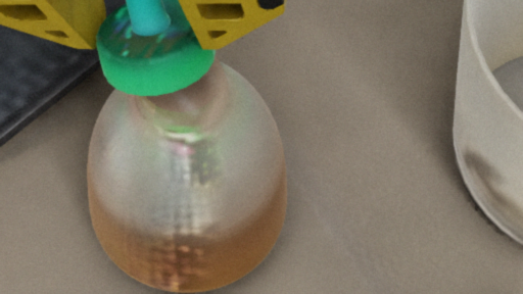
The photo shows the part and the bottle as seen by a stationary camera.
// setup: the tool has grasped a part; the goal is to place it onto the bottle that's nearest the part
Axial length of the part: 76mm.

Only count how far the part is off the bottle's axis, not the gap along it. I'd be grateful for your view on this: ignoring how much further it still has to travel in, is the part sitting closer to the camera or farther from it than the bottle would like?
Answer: farther
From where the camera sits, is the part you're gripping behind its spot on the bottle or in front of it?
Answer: Behind
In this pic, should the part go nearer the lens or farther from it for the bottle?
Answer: Nearer
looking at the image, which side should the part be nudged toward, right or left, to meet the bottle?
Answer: right
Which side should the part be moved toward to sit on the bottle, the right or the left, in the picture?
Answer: right
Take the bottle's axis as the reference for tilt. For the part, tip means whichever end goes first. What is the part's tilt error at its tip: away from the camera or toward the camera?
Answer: The tip is off by 19° toward the camera.
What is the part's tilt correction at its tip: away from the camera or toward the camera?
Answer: The tip needs 19° away from the camera.
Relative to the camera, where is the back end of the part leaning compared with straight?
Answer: Away from the camera
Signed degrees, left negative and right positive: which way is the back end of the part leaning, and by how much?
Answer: -6°
